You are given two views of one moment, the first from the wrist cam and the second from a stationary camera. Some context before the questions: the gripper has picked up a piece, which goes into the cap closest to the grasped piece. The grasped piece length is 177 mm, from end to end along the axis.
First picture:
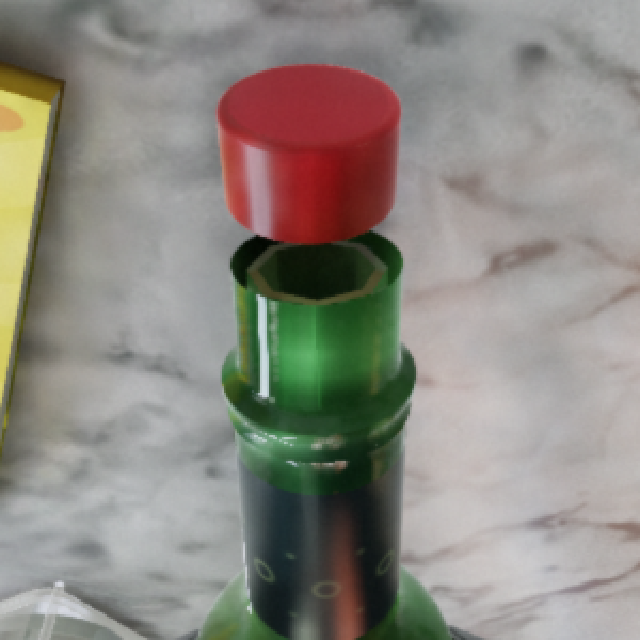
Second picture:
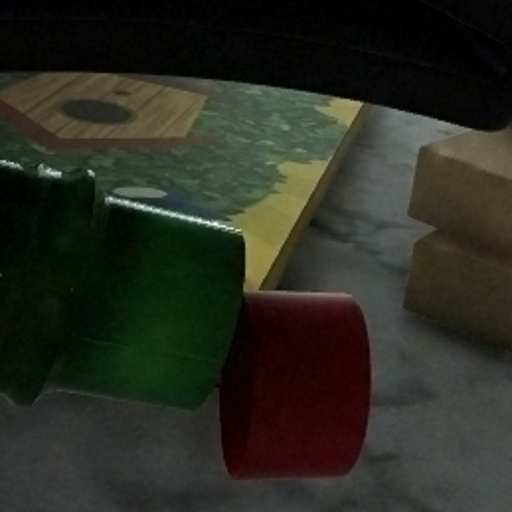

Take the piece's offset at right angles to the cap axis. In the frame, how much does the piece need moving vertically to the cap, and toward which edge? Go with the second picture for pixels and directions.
8 mm, toward the bottom edge
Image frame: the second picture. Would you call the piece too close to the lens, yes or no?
Yes
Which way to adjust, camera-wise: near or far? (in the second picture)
Far.
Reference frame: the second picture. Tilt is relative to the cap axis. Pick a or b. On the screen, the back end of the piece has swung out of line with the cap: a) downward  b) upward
b
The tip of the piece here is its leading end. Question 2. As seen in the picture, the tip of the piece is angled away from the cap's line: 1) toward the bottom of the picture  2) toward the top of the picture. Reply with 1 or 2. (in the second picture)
1
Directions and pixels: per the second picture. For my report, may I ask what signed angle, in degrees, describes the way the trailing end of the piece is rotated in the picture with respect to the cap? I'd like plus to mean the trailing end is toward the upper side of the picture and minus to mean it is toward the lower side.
+10.3°
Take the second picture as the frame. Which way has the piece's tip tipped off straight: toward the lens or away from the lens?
Away from the lens, by 6.1°.
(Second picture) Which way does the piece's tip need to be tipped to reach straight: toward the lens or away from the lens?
Toward the lens, by 6.1°.
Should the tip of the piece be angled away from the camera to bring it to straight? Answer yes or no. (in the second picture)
no
